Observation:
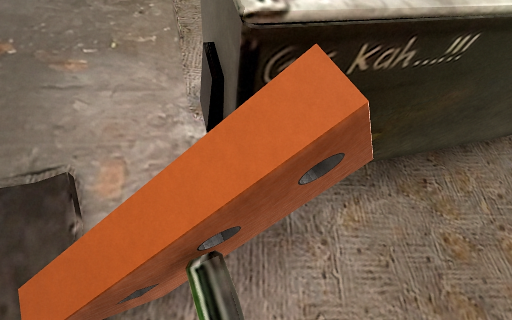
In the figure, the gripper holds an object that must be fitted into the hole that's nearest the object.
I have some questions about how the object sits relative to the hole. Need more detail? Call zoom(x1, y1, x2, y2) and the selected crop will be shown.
zoom(140, 180, 280, 320)
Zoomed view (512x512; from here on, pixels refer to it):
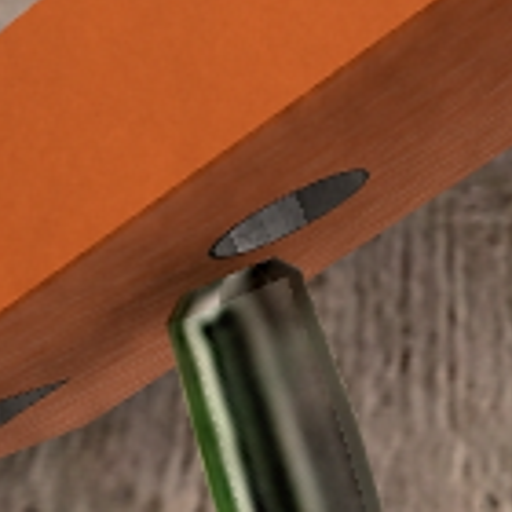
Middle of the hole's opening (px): (291, 214)
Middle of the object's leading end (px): (227, 275)
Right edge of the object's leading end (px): (284, 251)
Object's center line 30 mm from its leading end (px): (299, 497)
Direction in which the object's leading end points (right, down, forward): [-0.37, -0.90, 0.24]
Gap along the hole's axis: 3 mm
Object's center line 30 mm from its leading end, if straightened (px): (318, 493)
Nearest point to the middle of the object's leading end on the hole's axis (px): (301, 236)
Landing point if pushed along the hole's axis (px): (218, 252)
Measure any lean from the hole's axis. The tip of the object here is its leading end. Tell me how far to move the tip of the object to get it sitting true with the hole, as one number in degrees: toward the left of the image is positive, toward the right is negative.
5°
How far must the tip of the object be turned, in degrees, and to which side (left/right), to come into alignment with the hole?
5 degrees, left
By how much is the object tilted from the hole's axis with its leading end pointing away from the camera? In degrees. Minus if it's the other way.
-11
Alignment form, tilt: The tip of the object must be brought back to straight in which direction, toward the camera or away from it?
The tip must be brought back 11° away from the camera.
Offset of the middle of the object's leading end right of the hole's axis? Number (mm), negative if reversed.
-11
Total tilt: 12 degrees
